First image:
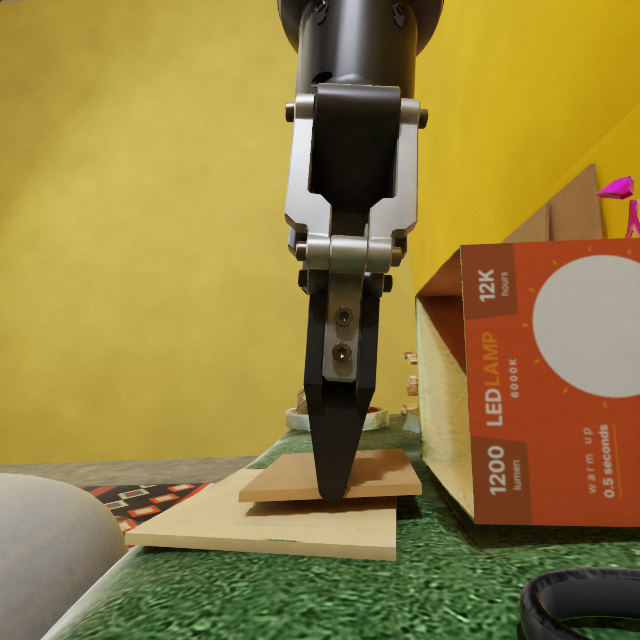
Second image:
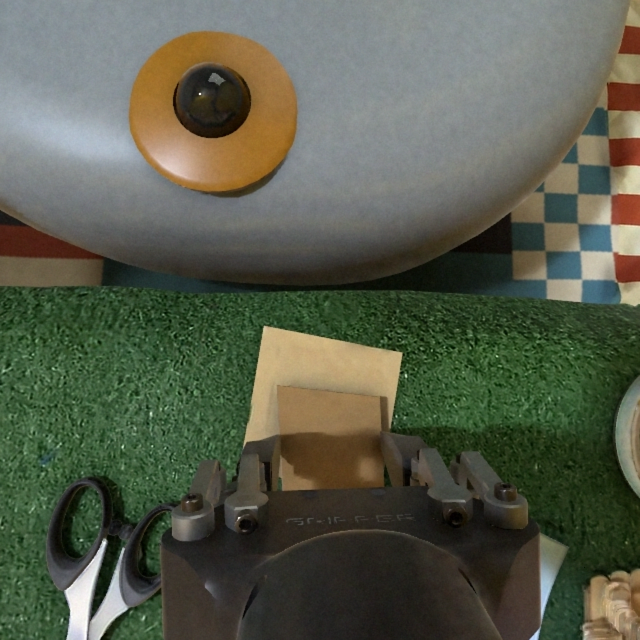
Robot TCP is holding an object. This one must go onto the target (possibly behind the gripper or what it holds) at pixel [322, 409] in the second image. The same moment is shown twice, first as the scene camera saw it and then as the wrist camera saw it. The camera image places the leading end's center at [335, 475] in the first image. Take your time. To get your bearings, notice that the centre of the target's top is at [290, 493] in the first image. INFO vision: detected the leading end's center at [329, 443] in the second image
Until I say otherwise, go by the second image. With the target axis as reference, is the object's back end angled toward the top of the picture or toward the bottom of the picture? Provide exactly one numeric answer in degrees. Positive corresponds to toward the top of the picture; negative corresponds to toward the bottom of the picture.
-1
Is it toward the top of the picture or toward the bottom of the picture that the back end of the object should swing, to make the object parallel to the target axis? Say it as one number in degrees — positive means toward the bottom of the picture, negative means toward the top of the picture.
-1
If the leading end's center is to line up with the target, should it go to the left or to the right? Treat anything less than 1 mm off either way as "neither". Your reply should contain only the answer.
left
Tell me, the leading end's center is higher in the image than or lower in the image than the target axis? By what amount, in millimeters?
lower, 16.1 mm
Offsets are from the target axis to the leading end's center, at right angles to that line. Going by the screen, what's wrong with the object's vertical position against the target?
It's low
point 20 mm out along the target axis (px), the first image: [288, 434]
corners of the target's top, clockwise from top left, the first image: [124, 534], [237, 467], [398, 466], [396, 545]
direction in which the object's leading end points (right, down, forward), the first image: [0.04, 0.99, -0.14]
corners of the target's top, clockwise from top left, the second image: [263, 325], [403, 349], [382, 495], [237, 471]
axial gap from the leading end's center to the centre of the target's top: 4.5 mm
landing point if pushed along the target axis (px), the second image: [329, 441]
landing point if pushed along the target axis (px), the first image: [336, 488]
